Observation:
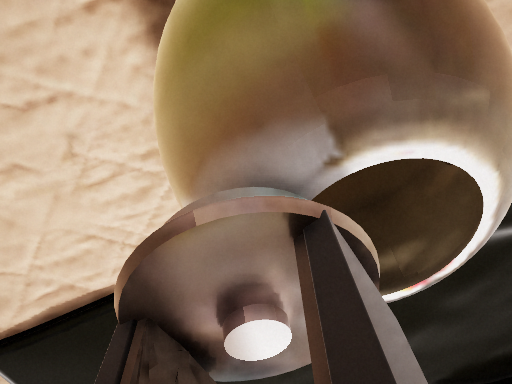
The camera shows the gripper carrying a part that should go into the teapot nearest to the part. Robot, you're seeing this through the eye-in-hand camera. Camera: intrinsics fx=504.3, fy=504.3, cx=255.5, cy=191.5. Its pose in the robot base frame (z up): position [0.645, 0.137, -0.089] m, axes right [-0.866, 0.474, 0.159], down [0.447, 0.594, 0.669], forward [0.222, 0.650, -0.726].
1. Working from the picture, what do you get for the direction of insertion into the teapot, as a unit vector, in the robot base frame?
[0.00, 0.00, -1.00]
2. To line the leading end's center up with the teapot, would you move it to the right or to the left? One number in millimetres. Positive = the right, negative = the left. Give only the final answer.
+26.4
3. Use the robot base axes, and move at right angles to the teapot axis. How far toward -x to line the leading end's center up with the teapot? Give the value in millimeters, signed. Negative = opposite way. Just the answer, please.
+24.2
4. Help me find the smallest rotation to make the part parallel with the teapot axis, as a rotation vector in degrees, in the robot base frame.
[-3, 1, 0]
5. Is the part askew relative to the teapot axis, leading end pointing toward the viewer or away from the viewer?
away
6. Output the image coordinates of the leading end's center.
(244, 261)
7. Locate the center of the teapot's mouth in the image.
(383, 238)
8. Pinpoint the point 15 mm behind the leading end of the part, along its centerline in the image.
(256, 328)
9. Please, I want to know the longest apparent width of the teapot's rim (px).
210 px
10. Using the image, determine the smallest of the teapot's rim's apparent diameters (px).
127 px
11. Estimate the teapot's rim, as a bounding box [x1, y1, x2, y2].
[283, 158, 483, 299]
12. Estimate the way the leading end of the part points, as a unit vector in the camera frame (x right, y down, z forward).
[-0.15, -0.63, 0.76]
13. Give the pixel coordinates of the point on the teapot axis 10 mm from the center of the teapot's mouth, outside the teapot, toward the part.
(402, 279)
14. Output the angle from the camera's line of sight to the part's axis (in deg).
48°
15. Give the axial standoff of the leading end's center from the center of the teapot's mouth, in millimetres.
1.1 mm
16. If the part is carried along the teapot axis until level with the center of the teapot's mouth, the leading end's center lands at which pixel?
(243, 256)
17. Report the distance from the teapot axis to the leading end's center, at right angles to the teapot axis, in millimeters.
27.4 mm
